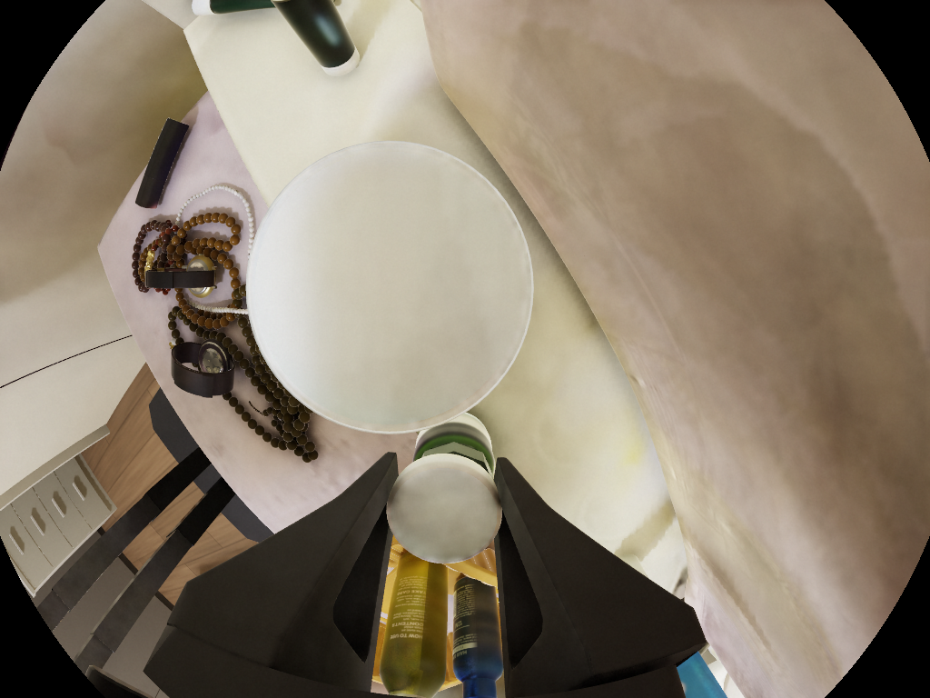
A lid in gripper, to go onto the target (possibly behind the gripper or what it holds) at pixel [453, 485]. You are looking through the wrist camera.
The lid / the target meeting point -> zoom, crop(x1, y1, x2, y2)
crop(340, 410, 510, 580)
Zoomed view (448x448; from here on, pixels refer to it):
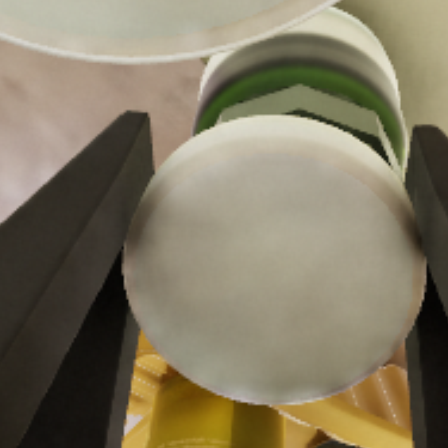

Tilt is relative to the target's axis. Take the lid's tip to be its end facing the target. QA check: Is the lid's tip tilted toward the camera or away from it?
The tip is tilted 16° away from the camera.

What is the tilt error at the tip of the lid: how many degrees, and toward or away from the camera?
16° away from the camera
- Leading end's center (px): (276, 250)
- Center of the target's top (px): (298, 200)
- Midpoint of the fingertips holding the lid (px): (279, 158)
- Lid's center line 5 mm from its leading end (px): (274, 268)
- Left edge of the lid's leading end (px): (133, 242)
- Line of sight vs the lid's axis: 24°
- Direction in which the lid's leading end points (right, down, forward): [-0.02, 0.04, 1.00]
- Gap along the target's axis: 12.5 mm
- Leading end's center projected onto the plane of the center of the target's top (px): (278, 187)
